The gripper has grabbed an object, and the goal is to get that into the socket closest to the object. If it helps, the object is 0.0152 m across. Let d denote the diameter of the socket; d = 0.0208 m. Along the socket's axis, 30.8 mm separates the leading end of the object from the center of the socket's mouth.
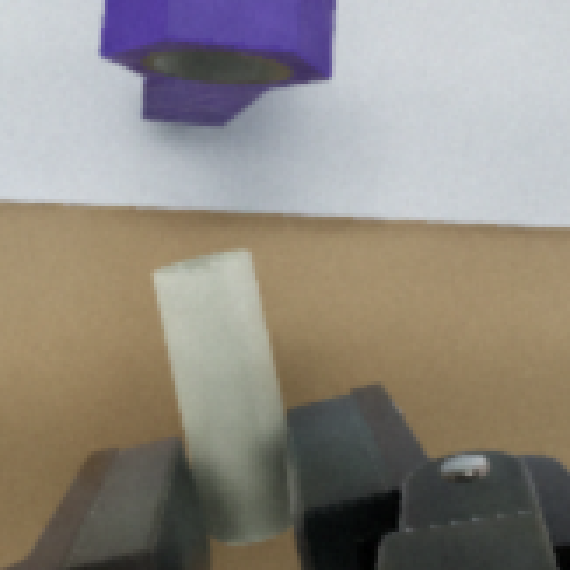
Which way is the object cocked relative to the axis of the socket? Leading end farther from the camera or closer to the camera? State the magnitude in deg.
closer, 6°

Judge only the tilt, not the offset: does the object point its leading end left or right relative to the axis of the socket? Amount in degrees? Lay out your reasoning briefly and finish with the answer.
Leading end at (201, 261)
30 mm back along its center line: (243, 462)
If it were straight, that would be at (184, 473)
The difference has a component of 58.2 px right
At about 6.77 px/mm, that's 58.2 / 6.77 = 8.6 mm
Its back end leans asin(8.6 / 30) = 17° that way, so its leading end points left
Final answer: left, 17°
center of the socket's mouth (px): (217, 68)
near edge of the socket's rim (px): (218, 54)
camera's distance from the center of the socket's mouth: 14.7 cm
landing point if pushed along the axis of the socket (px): (216, 66)
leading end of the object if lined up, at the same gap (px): (201, 261)
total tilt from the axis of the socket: 18°
